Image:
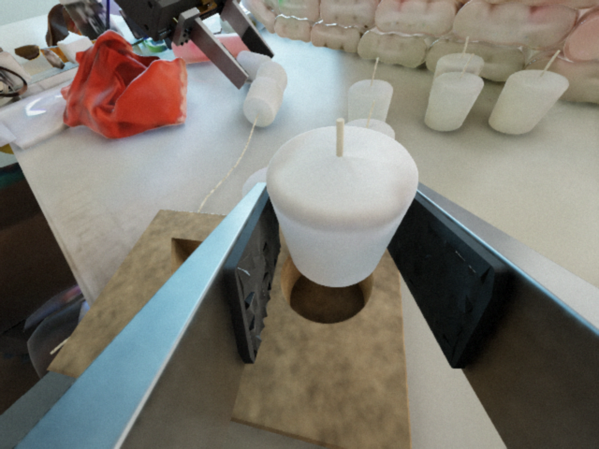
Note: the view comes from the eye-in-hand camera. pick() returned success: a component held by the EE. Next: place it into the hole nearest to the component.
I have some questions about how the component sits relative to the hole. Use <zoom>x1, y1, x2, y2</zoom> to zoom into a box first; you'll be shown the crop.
<zoom>140, 60, 460, 380</zoom>
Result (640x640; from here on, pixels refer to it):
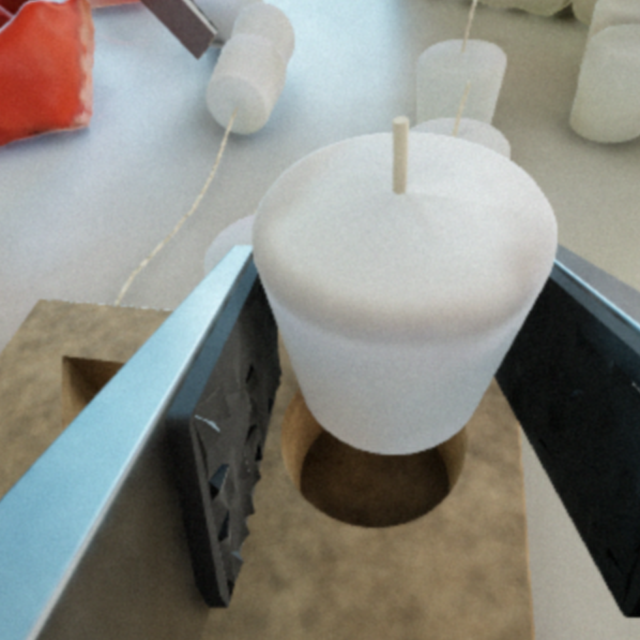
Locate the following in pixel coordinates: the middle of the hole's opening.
(371, 431)
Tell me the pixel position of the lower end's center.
(388, 374)
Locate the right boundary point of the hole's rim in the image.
(466, 433)
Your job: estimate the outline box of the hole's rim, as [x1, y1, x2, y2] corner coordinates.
[280, 355, 466, 528]
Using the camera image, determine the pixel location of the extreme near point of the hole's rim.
(370, 527)
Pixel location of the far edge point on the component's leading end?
(387, 308)
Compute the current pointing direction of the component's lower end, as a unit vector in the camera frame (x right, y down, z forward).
[0.08, 0.61, 0.79]
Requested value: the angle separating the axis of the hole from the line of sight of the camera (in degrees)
24.5°
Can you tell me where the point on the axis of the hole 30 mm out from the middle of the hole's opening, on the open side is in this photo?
(368, 349)
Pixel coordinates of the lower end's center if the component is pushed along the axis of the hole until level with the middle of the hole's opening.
(387, 406)
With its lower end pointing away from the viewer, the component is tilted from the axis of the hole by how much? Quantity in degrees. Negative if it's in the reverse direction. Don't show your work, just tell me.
-0.9
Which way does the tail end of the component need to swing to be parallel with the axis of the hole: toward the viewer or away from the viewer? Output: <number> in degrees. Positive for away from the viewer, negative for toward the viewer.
-0.9
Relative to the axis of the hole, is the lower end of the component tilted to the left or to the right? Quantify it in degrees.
Left, 1.2°
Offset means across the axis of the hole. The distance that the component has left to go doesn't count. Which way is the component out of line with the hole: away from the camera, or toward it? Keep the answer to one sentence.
It is out of line away from the camera.
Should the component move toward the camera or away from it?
toward
